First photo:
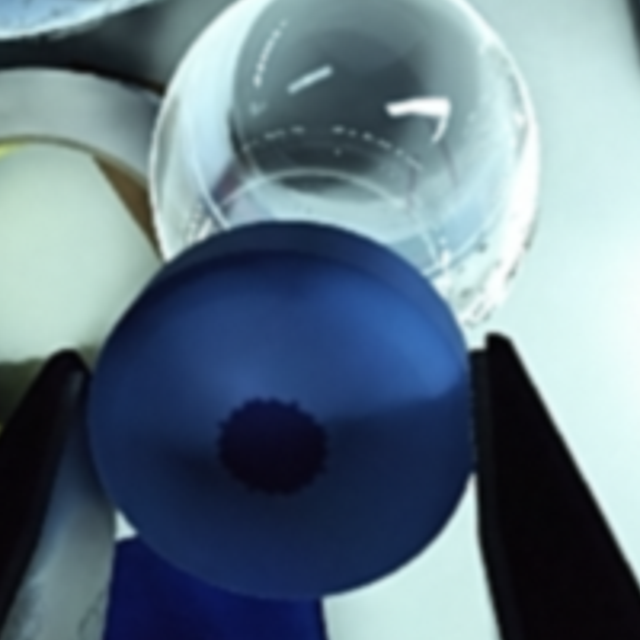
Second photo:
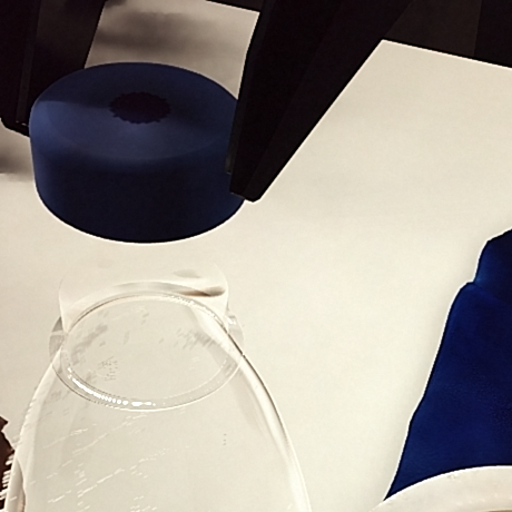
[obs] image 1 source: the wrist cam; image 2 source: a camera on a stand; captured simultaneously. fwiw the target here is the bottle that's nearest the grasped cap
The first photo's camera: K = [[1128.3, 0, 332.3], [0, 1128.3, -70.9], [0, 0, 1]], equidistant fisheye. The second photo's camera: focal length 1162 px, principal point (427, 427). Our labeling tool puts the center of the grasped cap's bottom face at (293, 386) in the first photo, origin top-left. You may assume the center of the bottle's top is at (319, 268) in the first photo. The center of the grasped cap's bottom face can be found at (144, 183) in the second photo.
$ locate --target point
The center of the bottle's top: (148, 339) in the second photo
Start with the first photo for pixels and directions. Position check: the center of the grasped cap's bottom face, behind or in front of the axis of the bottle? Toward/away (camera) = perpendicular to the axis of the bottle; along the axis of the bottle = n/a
Behind
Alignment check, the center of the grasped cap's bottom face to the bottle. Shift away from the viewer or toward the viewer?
Toward
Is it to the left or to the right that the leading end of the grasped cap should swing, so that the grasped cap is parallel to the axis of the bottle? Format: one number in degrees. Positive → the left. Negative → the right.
1
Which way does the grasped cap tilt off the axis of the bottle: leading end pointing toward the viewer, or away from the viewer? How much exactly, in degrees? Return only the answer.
0°
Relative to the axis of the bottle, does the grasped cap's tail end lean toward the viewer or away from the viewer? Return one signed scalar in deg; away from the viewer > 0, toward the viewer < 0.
0
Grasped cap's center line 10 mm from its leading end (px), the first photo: (279, 434)
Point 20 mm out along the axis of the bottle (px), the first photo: (303, 329)
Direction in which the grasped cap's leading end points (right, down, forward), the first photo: [0.08, 0.00, 1.00]
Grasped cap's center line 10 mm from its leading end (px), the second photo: (141, 125)
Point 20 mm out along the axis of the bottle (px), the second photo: (141, 243)
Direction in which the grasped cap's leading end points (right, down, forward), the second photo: [-0.13, 0.70, 0.70]
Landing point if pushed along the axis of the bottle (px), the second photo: (153, 333)
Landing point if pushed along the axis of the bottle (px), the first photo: (319, 283)
